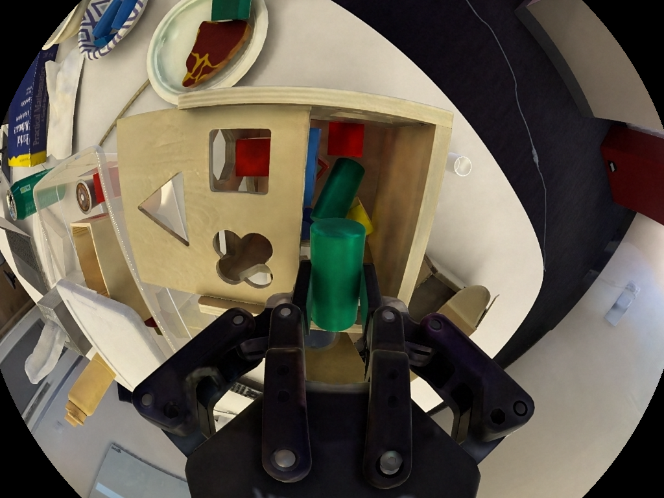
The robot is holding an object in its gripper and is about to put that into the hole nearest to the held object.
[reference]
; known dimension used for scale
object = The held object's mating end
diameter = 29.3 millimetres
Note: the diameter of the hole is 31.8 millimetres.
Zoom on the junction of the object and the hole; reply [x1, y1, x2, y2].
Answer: [170, 180, 420, 430]
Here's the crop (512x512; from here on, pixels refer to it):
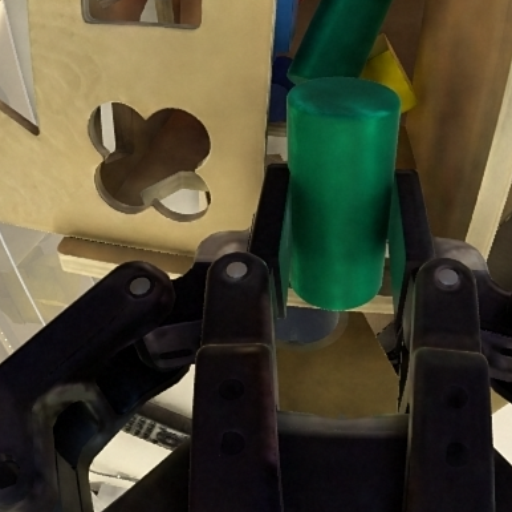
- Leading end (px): (335, 278)
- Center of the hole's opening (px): (297, 311)
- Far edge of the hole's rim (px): (301, 283)
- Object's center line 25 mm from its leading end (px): (338, 212)
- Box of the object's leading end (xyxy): [289, 249, 381, 312]
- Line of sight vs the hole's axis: 44°
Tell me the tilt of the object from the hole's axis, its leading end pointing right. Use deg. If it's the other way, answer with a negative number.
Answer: 5
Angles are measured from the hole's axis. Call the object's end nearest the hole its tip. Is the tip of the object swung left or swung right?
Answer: It's swung right.
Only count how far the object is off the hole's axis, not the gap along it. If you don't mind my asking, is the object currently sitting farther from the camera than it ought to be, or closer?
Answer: closer
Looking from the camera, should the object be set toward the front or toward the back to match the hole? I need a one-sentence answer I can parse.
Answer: It should be set toward the back.
